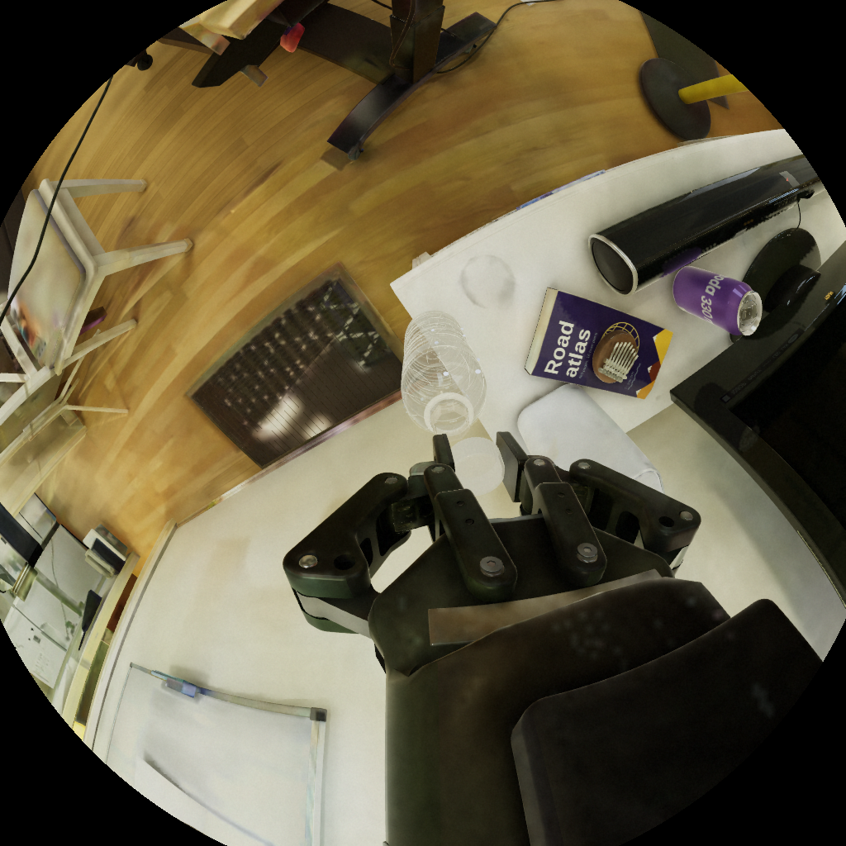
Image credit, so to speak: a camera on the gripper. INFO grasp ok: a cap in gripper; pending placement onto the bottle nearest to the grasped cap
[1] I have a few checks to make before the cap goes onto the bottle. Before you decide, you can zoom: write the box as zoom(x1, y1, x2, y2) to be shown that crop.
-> zoom(390, 390, 510, 510)
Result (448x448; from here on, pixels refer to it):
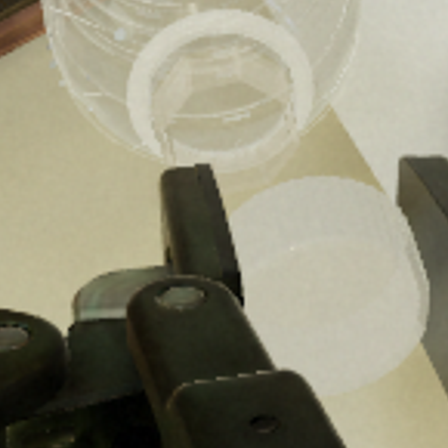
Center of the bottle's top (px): (228, 136)
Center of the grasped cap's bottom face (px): (311, 260)
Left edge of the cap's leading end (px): (209, 282)
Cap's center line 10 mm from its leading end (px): (322, 307)
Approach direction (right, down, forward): [-0.03, -0.54, 0.84]
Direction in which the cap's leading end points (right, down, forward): [-0.03, -0.53, 0.85]
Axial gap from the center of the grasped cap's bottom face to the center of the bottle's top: 32.5 mm
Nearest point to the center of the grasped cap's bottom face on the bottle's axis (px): (251, 264)
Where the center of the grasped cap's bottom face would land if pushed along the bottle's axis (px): (280, 133)
